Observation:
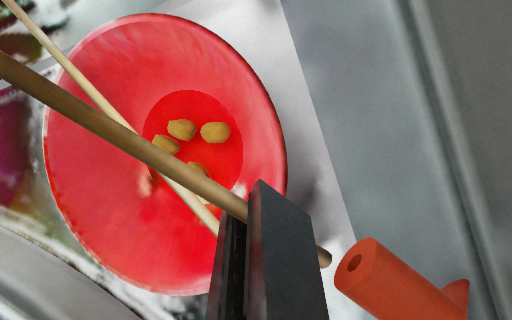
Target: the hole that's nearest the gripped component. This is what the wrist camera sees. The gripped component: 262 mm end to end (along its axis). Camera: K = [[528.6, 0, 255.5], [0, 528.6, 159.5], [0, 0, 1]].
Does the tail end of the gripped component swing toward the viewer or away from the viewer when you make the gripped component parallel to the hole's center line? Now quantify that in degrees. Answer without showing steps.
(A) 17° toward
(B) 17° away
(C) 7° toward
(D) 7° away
B
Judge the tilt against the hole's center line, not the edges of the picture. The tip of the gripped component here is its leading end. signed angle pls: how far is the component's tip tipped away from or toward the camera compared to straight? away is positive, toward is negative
+17°
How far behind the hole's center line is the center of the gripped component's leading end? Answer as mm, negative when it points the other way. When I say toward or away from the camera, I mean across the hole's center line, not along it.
+3.6
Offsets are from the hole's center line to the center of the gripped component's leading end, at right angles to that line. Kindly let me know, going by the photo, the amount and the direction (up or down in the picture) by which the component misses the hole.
Down, 5.3 mm
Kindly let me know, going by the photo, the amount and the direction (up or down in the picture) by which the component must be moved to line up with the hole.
Up, 5.3 mm
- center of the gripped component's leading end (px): (327,261)
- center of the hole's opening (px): (354,262)
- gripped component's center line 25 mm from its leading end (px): (276,230)
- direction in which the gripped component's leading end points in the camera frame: [0.74, 0.50, 0.46]
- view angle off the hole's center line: 65°
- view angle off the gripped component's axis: 50°
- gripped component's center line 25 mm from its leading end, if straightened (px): (272,220)
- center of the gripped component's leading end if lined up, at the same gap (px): (339,251)
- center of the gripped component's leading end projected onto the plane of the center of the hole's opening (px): (341,272)
